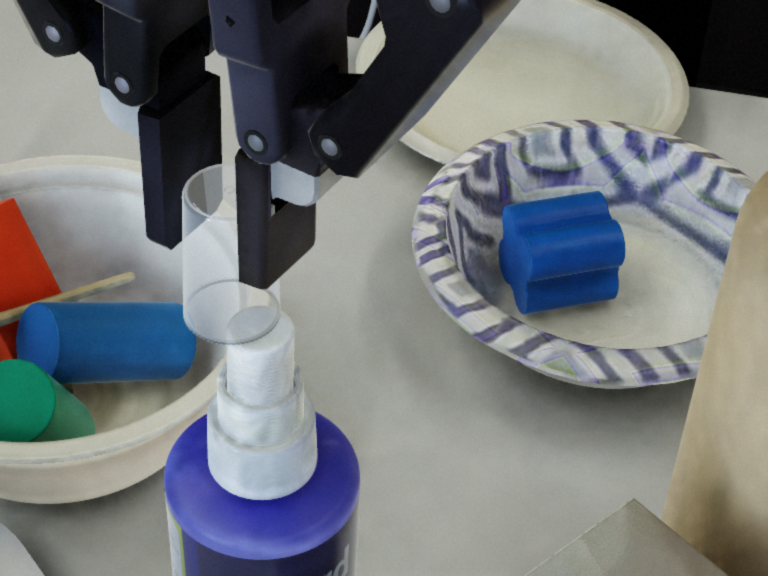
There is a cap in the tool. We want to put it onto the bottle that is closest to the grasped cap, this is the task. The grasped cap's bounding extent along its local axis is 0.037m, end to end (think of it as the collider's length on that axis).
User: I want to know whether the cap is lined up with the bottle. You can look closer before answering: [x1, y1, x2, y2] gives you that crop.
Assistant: [130, 200, 370, 440]
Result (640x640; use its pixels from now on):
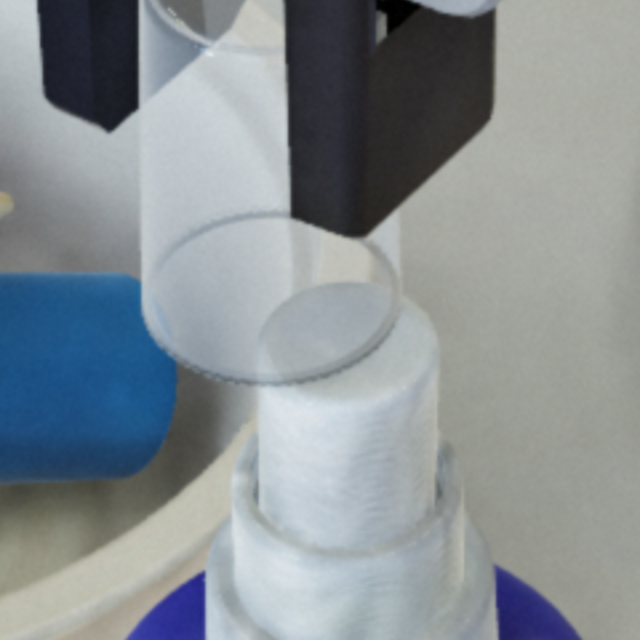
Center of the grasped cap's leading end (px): (271, 297)
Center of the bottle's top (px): (347, 339)
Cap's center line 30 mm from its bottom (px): (266, 36)
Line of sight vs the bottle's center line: 45°
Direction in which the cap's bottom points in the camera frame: [-0.05, 0.74, 0.67]

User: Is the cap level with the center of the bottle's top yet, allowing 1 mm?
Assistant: Yes
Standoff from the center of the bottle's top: 0.9 mm
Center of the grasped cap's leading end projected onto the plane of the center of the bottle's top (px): (272, 304)
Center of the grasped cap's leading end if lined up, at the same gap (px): (347, 332)

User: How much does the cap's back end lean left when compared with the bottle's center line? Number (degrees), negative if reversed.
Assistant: -1

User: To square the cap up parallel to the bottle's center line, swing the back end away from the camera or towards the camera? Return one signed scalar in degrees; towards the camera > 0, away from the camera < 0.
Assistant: +1

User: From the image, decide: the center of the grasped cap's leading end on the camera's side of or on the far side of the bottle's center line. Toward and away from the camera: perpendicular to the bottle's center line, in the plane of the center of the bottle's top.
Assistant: Far side

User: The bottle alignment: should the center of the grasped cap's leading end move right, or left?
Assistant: Right

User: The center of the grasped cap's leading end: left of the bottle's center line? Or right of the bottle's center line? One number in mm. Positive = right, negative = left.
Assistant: -6.6
